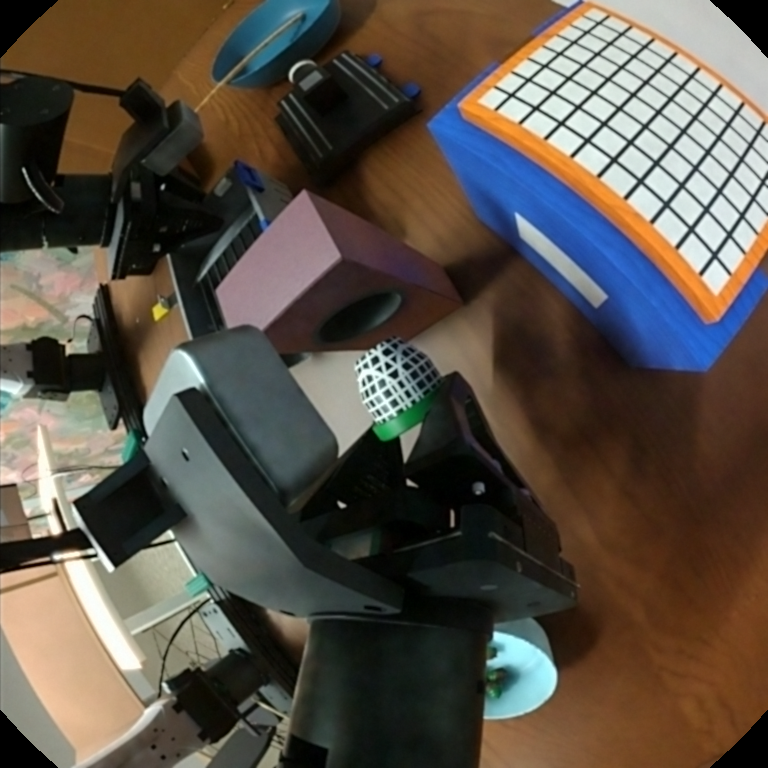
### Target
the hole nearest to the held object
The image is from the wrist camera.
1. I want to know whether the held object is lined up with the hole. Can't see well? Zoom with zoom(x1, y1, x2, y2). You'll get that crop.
zoom(250, 210, 490, 450)
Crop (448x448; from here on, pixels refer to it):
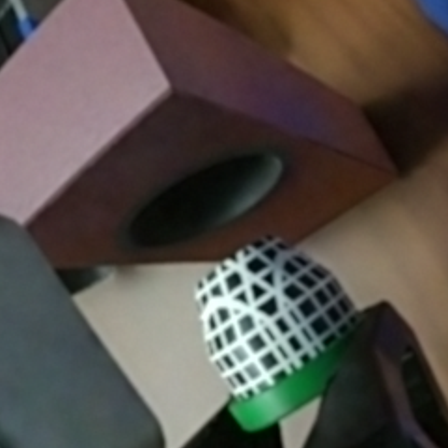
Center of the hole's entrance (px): (205, 203)
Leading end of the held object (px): (233, 260)
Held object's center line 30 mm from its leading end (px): (299, 356)
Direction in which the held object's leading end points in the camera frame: [-0.57, -0.82, -0.02]
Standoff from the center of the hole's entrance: 16.6 mm
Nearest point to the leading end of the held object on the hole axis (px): (233, 257)
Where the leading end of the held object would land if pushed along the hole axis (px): (205, 207)
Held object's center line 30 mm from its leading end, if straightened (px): (286, 364)
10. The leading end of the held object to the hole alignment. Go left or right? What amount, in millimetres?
Right, 0.5 mm
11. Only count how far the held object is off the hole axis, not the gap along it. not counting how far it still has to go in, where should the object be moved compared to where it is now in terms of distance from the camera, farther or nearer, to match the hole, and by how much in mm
nearer, 2.4 mm
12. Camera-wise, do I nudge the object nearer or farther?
nearer
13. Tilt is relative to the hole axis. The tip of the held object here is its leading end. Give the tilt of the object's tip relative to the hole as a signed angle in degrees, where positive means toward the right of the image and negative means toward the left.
-8°
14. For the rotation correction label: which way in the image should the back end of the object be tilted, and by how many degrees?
Left, 8°
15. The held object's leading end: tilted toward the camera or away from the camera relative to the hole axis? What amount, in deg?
Toward, 10°
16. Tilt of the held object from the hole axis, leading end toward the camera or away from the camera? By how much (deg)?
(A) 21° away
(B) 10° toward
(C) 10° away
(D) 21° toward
B
